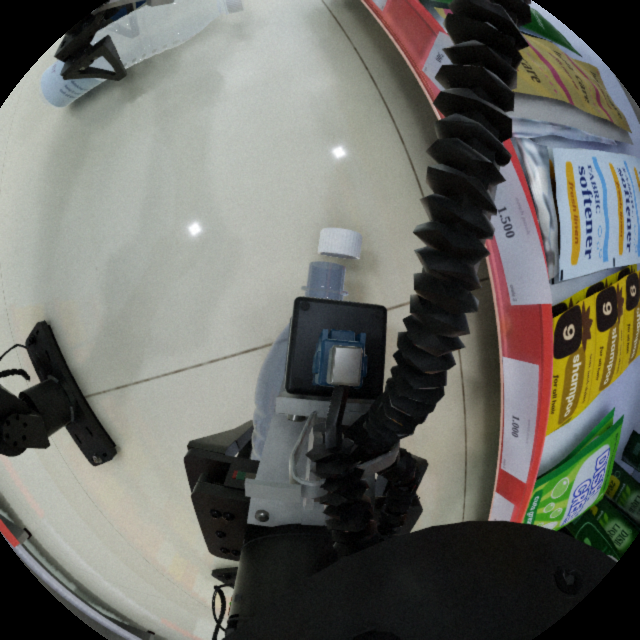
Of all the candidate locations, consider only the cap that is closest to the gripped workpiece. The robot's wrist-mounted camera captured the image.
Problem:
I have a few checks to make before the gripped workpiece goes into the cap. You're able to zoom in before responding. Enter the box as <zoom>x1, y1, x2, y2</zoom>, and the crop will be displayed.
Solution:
<zoom>280, 210, 380, 310</zoom>
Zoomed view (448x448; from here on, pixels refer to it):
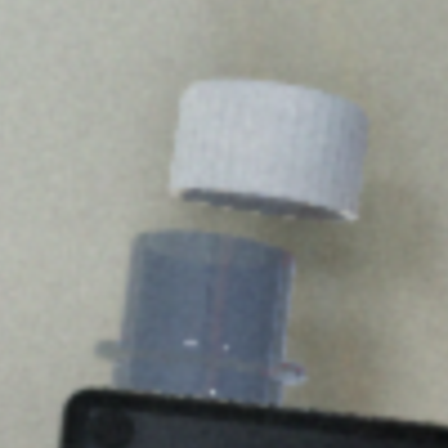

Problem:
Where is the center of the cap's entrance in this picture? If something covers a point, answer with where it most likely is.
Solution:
(262, 204)

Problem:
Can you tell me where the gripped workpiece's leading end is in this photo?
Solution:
(213, 250)

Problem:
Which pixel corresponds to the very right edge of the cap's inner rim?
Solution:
(348, 217)

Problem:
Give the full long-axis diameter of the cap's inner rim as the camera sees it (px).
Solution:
173 px

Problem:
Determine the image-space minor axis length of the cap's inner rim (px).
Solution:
18 px

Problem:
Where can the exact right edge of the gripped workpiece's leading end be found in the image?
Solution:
(294, 260)

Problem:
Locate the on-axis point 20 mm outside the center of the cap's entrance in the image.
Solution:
(244, 329)

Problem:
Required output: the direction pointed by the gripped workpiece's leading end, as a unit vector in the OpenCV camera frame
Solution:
[0.12, -0.99, 0.00]

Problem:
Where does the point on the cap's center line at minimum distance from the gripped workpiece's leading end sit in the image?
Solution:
(255, 259)

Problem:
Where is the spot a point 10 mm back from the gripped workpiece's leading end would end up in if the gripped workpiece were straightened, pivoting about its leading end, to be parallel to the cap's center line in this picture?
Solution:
(203, 315)

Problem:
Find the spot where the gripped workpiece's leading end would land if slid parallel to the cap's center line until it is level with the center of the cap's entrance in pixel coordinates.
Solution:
(220, 194)

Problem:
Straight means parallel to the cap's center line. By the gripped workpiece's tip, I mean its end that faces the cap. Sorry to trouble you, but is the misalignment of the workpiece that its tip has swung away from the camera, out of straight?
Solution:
Yes

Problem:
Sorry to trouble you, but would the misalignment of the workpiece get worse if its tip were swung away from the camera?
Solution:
Yes

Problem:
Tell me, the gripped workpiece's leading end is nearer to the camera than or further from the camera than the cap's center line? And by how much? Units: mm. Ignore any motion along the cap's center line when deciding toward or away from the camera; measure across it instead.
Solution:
Unclear from this view: somewhere between 19.0 mm nearer and 10.0 mm further. I'd look again from closer, or from another side.

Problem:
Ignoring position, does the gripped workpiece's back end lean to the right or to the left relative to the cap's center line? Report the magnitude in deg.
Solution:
Right, 1 degree

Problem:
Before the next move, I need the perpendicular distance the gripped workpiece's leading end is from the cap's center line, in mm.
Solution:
9.5 mm

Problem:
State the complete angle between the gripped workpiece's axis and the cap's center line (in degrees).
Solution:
9 degrees
